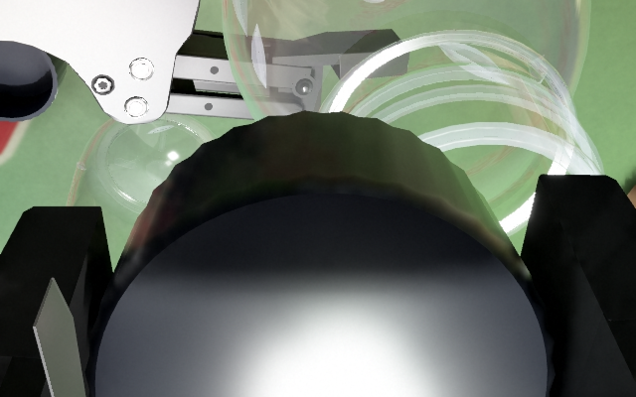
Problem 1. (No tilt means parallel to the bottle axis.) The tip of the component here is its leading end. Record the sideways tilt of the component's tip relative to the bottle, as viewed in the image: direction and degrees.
Left, 2°

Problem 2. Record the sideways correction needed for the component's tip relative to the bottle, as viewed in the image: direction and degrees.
Right, 2°

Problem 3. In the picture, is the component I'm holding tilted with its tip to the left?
Yes

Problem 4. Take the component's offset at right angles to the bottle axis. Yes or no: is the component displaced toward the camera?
Yes

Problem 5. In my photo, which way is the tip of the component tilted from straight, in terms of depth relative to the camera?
Away from the camera

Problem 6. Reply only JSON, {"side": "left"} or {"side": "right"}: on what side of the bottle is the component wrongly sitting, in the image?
{"side": "left"}

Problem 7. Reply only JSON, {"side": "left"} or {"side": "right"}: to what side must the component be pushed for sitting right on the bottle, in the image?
{"side": "right"}
